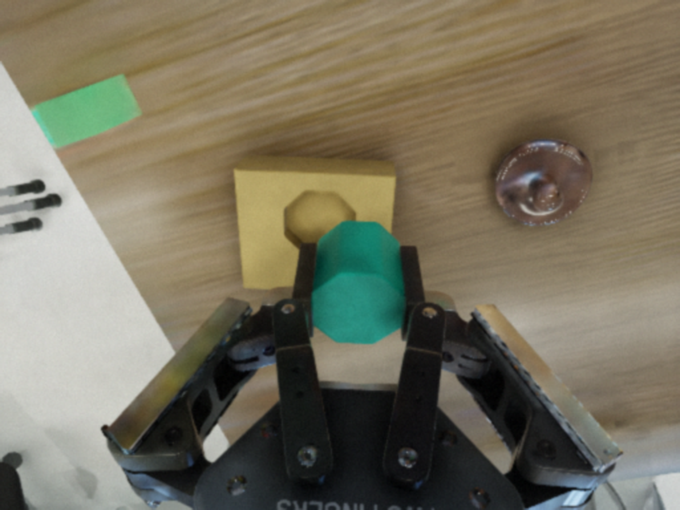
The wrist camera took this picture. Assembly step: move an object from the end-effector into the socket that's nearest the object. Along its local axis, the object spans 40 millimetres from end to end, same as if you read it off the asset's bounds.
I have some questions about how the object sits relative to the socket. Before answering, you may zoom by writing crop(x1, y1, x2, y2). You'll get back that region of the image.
crop(240, 80, 530, 370)
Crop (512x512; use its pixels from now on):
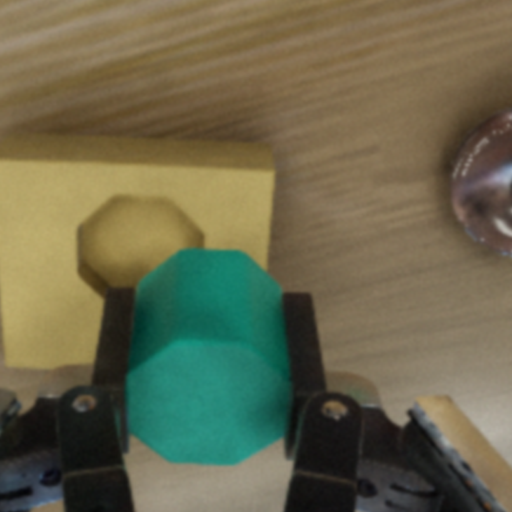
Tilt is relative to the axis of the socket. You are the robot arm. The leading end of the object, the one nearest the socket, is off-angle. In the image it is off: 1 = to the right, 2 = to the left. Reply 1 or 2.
2
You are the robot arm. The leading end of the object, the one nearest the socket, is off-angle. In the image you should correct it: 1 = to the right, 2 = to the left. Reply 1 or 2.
1
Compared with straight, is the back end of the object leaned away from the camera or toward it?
Away from the camera
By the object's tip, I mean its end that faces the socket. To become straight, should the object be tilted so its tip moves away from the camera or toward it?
It should be tilted so its tip moves away from the camera.
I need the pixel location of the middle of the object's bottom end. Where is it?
[208, 308]
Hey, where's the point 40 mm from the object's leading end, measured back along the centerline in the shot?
[206, 407]
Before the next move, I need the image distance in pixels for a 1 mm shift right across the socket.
3.3
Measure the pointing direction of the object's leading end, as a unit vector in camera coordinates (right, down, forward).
[0.04, -0.56, 0.83]
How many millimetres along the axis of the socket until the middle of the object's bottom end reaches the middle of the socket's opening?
33.8 mm
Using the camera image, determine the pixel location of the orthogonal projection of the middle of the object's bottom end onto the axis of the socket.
[127, 304]
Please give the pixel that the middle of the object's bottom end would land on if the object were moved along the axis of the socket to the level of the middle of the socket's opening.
[210, 257]
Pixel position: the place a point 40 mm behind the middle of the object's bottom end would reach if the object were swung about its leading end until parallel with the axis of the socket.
[204, 390]
